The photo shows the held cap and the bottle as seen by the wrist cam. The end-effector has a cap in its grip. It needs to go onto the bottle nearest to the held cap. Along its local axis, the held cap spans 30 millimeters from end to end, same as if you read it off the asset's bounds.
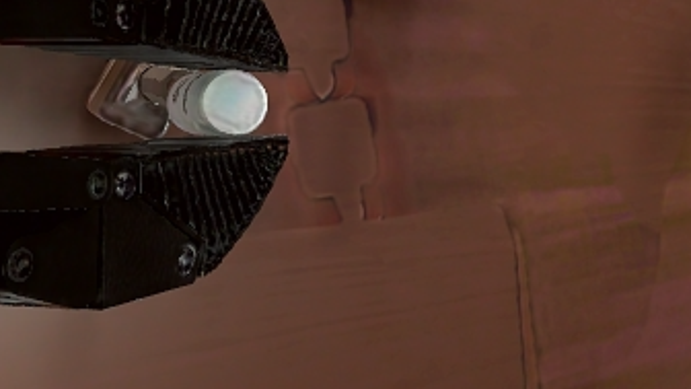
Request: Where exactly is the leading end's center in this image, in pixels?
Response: (199, 103)
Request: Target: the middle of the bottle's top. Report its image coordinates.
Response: (182, 89)
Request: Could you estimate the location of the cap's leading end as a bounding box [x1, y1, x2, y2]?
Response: [166, 73, 230, 134]
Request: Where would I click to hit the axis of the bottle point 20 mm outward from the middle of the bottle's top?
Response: (201, 93)
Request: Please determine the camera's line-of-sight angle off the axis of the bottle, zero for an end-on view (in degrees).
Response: 15
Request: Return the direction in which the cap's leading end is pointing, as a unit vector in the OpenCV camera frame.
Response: [-0.60, -0.02, 0.80]
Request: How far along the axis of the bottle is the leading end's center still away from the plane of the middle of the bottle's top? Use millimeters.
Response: Unclear when looking along the axis: about 14 to 39 mm. A look from the side would help.
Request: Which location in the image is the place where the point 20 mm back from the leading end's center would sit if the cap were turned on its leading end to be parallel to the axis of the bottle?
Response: (223, 110)
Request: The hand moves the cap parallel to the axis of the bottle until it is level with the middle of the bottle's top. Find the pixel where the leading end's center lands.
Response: (172, 96)
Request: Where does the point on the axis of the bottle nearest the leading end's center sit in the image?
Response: (210, 96)
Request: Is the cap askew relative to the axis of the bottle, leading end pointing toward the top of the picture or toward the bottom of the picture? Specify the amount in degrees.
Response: 5 degrees down
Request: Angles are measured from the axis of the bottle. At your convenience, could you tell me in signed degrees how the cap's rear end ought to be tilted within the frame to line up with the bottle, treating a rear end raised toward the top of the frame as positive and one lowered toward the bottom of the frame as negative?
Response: -5°
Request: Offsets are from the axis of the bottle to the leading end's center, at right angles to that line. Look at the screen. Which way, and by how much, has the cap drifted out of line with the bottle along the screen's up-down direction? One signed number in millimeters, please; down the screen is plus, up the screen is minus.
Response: +1.9 mm
